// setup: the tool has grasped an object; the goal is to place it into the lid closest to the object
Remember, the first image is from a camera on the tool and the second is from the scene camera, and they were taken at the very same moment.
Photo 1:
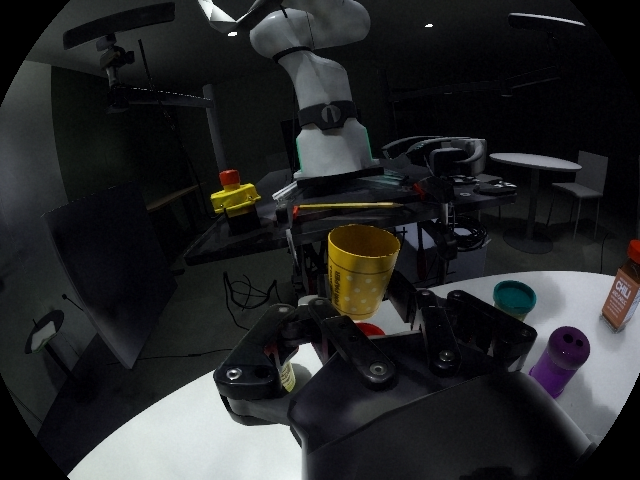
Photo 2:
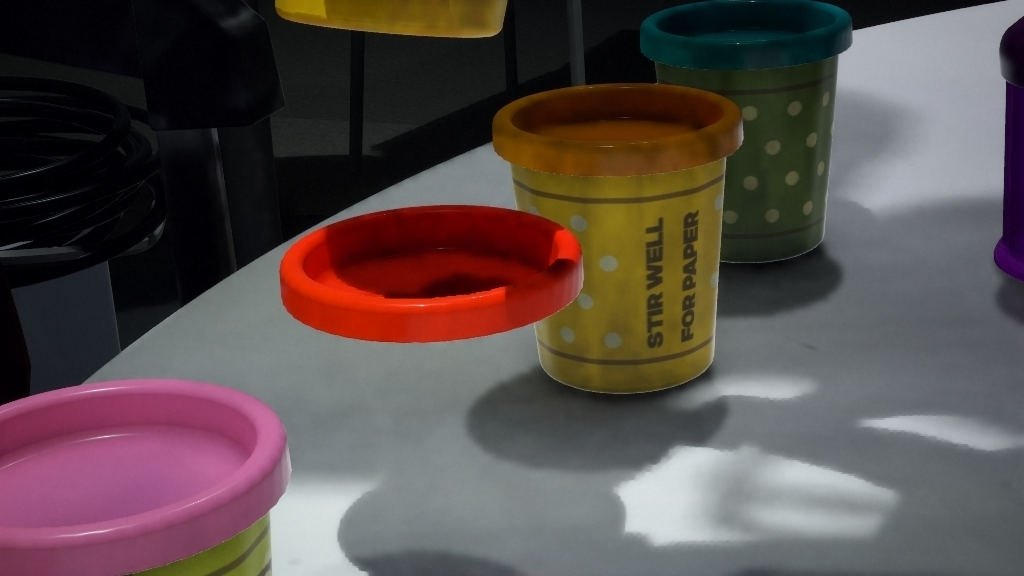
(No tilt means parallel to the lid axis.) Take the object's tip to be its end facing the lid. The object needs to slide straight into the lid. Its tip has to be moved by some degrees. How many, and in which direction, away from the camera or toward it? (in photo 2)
9 degrees, away from the camera.

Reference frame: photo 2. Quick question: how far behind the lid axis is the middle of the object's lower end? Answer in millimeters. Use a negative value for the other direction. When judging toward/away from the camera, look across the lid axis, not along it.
+4.4

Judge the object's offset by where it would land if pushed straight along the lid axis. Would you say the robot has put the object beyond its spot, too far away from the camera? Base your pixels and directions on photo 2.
Yes

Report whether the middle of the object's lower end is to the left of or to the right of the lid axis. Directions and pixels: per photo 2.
left

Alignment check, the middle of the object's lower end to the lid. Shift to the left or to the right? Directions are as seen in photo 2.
right

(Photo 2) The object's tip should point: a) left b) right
b

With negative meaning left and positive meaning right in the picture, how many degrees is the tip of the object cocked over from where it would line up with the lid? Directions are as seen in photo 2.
-10°
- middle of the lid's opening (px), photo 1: (357, 343)
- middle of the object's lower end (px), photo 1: (354, 304)
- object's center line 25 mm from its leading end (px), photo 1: (358, 277)
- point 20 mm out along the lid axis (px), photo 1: (355, 326)
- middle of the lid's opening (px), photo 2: (430, 251)
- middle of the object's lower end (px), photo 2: (388, 27)
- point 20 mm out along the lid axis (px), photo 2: (422, 137)
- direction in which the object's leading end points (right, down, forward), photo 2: [-0.10, 0.98, 0.18]
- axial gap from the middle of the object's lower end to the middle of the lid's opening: 37.8 mm
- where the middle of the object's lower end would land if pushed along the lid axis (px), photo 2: (405, 244)
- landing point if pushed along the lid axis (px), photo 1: (358, 337)
